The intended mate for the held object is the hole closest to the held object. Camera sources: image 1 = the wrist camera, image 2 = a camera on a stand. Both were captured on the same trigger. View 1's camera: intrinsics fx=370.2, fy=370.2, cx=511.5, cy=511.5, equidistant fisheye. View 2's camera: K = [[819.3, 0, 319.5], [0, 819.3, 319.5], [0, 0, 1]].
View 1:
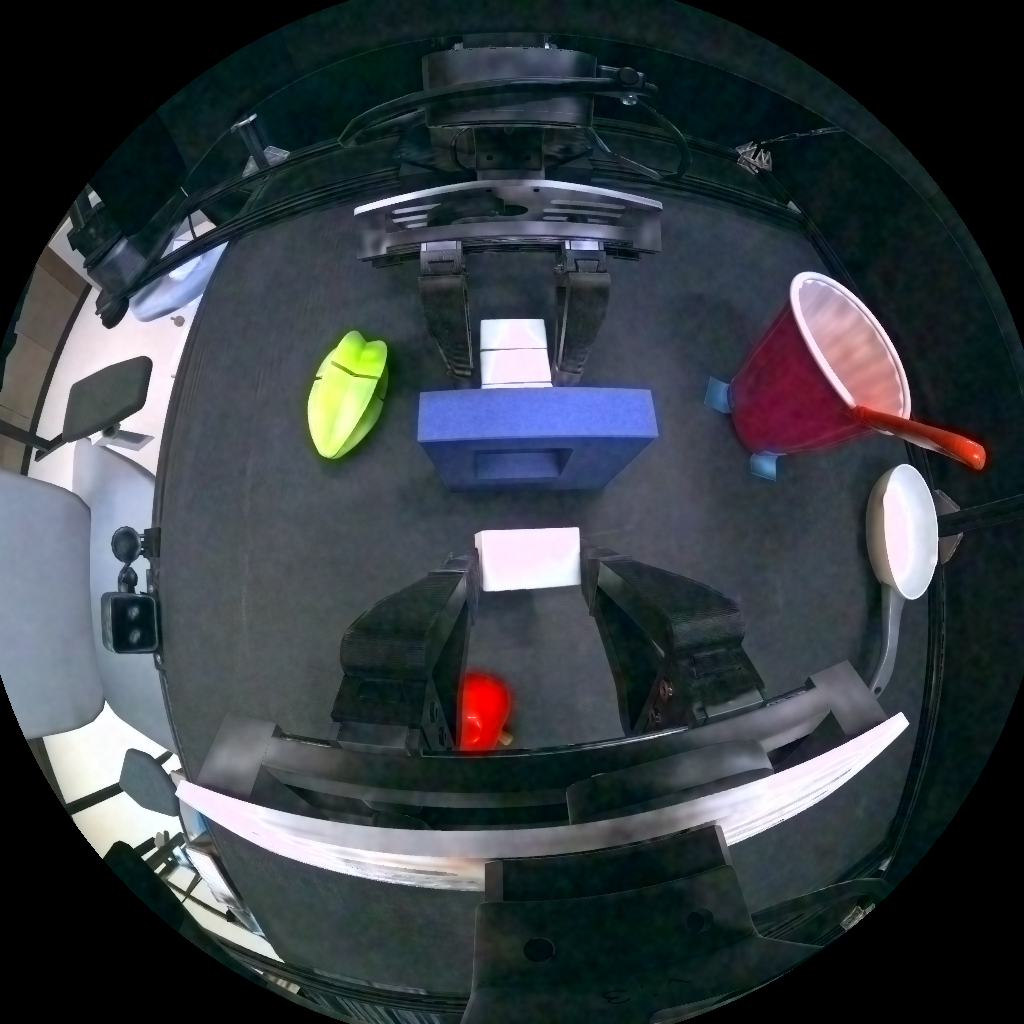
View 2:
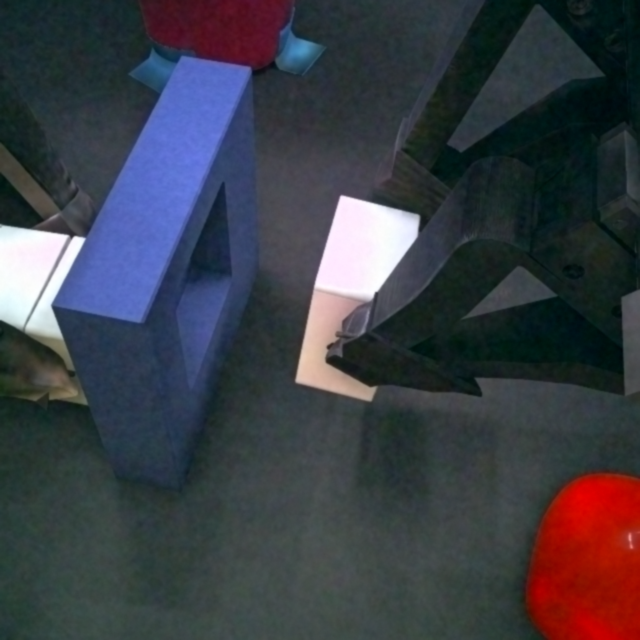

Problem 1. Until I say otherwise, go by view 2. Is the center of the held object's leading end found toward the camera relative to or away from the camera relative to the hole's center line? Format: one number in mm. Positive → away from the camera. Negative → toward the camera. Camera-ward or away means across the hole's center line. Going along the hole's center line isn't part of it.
-6.8
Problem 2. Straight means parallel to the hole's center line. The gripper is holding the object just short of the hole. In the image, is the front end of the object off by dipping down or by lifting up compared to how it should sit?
up
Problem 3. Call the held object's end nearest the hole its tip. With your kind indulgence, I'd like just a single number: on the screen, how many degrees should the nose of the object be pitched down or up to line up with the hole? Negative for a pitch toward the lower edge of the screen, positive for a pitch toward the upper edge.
-3°
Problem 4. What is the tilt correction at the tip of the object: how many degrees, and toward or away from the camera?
4° away from the camera
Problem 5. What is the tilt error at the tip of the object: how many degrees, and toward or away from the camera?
4° toward the camera
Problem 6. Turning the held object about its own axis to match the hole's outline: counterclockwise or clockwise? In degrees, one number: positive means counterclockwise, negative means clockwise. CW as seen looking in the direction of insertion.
+8
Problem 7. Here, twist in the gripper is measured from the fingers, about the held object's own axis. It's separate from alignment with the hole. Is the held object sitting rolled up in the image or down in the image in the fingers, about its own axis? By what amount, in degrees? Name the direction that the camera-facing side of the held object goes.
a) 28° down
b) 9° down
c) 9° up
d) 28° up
c
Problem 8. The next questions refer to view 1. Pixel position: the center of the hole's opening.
x=519, y=465
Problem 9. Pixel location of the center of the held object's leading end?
x=522, y=530
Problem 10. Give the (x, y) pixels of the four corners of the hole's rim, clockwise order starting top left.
x=465, y=450, x=574, y=447, x=559, y=476, x=475, y=479
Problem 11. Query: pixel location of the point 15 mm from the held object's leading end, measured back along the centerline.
x=524, y=567
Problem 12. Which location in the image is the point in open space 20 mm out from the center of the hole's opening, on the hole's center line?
x=520, y=509
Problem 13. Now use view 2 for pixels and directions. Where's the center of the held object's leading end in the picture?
x=317, y=288
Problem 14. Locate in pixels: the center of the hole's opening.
x=206, y=287
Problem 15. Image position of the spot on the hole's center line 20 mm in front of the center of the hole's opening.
x=278, y=301
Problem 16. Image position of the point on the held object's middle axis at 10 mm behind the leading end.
x=355, y=297
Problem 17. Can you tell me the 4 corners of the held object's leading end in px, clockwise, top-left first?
x=341, y=189, x=320, y=292, x=293, y=387, x=314, y=283
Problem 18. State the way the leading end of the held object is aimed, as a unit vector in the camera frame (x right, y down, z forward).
[-0.97, -0.24, 0.02]
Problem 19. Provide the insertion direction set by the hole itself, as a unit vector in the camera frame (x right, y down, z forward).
[-0.98, -0.19, 0.10]
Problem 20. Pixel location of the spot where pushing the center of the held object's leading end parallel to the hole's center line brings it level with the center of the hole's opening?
x=204, y=267
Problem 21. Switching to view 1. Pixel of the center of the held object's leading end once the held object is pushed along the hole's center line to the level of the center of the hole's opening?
x=519, y=459
